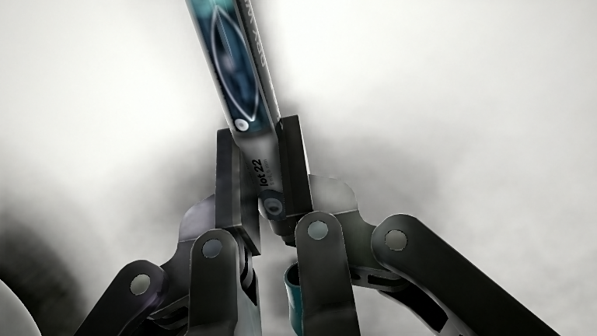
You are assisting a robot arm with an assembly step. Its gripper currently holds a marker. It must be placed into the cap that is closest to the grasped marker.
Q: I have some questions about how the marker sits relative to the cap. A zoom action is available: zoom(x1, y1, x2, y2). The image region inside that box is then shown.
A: zoom(210, 160, 380, 330)
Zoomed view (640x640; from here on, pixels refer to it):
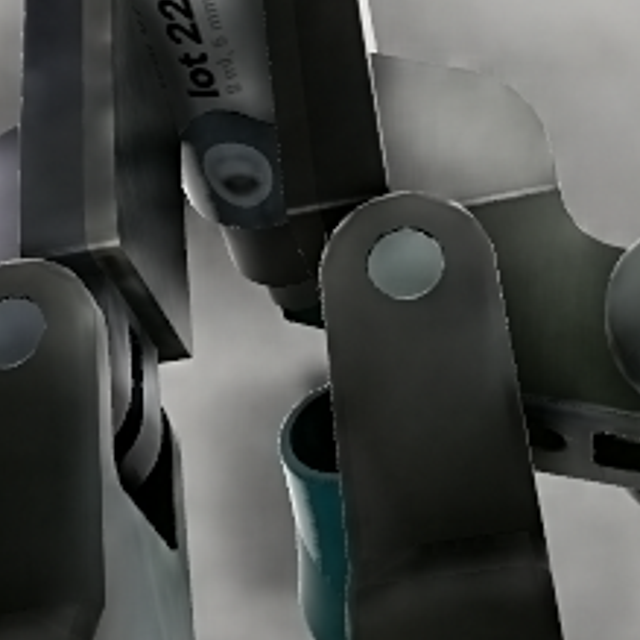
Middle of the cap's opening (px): (348, 426)
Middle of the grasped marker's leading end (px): (318, 318)
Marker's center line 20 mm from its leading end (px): (281, 195)
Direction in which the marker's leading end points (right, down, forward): [0.18, 0.75, 0.64]
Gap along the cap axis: 13.9 mm
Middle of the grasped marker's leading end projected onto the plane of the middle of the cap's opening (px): (348, 411)

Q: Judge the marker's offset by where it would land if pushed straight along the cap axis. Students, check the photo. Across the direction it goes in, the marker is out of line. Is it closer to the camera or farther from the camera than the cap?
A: Farther

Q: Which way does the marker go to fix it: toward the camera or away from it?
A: Toward the camera, 2.3 mm.

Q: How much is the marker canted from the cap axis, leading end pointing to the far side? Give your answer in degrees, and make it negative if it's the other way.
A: 12

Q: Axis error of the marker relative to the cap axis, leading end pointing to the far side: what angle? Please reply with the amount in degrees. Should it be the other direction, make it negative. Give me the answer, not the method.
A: 12
